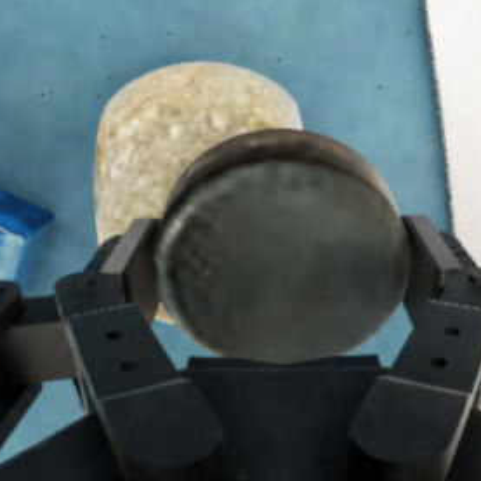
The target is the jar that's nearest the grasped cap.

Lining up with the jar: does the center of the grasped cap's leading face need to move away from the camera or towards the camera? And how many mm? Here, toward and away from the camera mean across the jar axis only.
Away, 4 mm

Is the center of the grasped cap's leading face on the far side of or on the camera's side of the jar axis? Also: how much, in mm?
Camera's side, 4 mm

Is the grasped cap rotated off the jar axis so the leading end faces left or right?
Right

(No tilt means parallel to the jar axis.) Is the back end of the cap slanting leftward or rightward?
It slants leftward.

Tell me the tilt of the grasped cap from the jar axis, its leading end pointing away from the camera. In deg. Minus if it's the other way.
-9

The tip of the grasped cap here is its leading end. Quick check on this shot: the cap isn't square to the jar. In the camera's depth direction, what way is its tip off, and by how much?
Toward the camera, 9°

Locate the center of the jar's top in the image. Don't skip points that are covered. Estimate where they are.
x=200, y=248

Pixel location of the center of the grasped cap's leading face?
x=280, y=238

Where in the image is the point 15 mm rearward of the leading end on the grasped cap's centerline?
x=280, y=270

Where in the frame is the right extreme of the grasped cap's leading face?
x=398, y=231

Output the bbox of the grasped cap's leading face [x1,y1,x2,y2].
[163, 128, 398, 327]

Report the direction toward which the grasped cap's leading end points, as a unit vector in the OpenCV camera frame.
[0.00, -0.40, 0.92]

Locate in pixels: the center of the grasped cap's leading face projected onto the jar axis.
x=199, y=262
